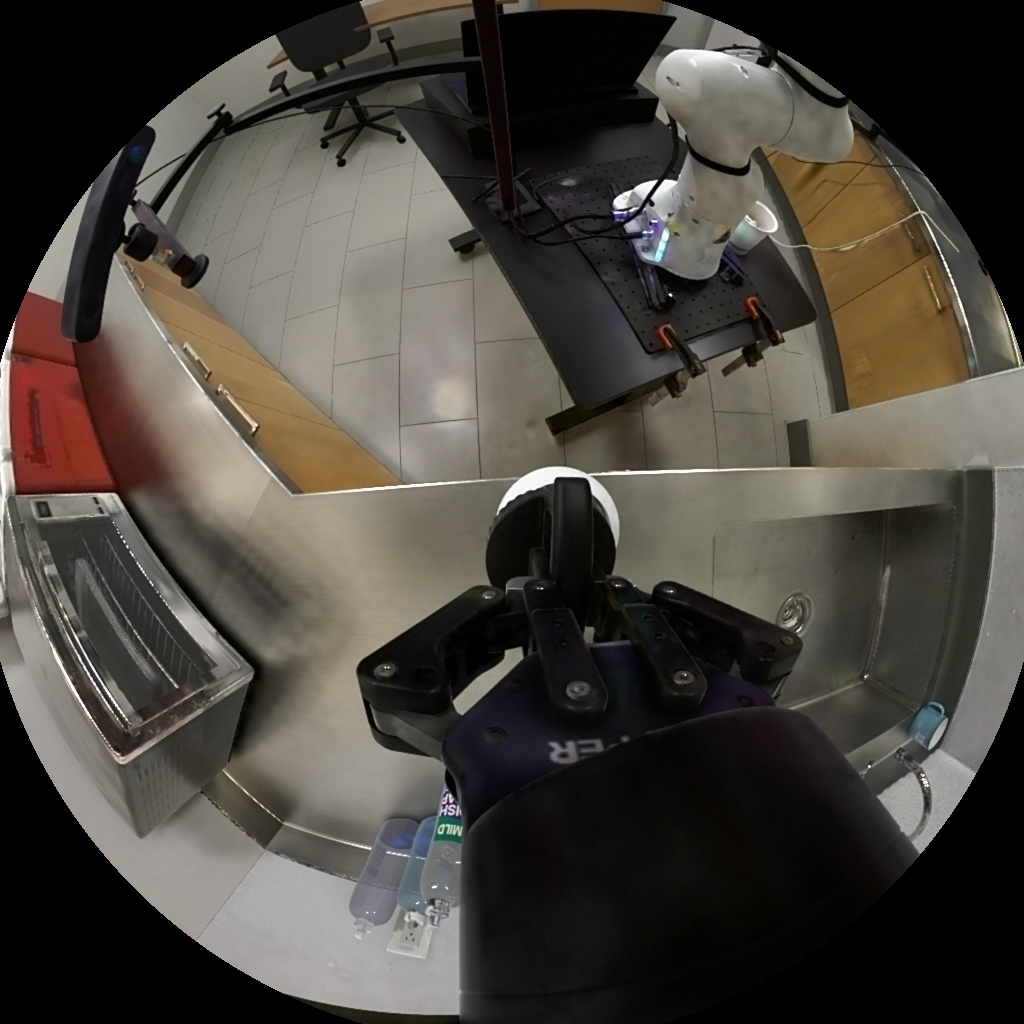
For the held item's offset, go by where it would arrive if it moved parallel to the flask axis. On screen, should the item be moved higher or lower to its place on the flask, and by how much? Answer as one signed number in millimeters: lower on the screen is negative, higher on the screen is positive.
+5 mm

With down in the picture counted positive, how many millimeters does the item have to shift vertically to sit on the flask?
-5 mm

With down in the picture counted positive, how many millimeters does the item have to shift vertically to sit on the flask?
-5 mm

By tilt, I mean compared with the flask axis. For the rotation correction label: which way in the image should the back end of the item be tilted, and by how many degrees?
Left, 7.4°

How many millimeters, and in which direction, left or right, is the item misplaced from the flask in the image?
10 mm, left

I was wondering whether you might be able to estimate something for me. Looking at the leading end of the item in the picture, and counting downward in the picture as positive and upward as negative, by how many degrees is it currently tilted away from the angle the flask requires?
-9.2°
